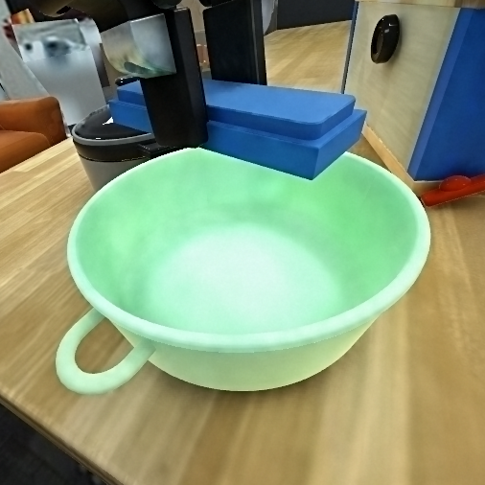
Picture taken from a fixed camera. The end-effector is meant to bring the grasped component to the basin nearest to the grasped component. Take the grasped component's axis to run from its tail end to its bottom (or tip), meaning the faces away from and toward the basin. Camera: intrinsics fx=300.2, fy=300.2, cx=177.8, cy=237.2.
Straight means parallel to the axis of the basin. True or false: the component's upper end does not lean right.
false
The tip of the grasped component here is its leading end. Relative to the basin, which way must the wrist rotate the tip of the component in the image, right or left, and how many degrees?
Right, 3 degrees
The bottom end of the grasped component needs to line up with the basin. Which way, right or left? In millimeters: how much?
right, 3.2 mm
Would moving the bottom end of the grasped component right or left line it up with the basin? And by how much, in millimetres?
right, 3.2 mm
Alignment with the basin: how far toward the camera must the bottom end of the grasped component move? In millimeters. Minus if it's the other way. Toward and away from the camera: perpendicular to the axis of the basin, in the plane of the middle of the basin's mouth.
-5.2
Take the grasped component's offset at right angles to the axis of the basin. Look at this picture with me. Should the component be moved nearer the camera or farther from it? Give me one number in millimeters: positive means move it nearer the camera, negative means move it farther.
-5.2 mm
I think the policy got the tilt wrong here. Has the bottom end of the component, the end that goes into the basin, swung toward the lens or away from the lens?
away
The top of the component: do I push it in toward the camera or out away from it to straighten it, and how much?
Out away from the camera, 2 degrees
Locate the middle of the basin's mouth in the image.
[227, 200]
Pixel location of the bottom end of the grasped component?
[214, 130]
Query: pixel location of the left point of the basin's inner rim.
[83, 213]
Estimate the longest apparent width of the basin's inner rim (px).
342 px
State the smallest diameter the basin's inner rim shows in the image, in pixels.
190 px
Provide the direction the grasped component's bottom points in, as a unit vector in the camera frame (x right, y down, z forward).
[0.11, 0.76, 0.64]
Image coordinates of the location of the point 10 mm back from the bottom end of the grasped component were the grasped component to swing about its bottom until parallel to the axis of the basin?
[212, 103]
